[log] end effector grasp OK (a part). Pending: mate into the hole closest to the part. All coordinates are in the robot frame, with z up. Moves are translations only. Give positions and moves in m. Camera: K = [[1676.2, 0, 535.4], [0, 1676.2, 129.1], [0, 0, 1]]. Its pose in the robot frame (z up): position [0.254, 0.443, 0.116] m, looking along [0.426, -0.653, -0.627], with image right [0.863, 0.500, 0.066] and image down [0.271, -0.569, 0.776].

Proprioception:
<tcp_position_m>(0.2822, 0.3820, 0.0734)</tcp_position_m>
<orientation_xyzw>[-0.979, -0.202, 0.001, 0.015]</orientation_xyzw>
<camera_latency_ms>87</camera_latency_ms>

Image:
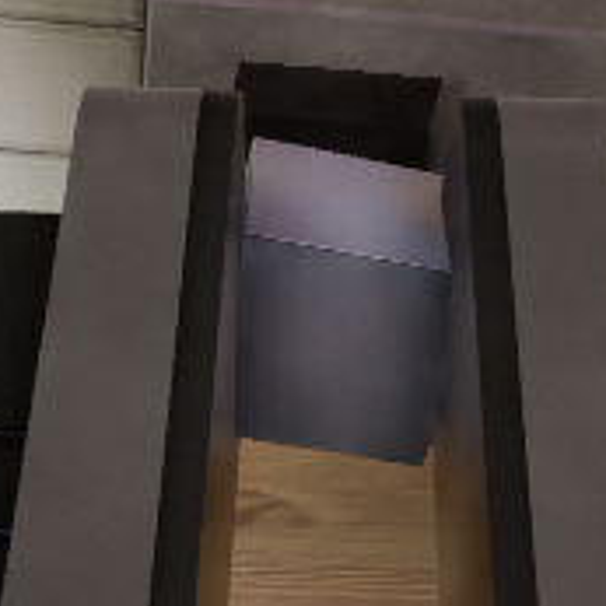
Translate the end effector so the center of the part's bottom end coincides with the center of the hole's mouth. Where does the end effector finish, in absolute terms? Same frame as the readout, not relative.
(0.2824, 0.3821, 0.0661)
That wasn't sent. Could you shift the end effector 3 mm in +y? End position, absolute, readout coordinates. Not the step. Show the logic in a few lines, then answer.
Now at (0.2822, 0.3820, 0.0734)
Move by (0.0000, 0.0030, 0.0000)
x: 0.2822 + 0.0000 = 0.2822
y: 0.3820 + 0.0030 = 0.3850
z: 0.0734 + 0.0000 = 0.0734
Answer: (0.2822, 0.3850, 0.0734)
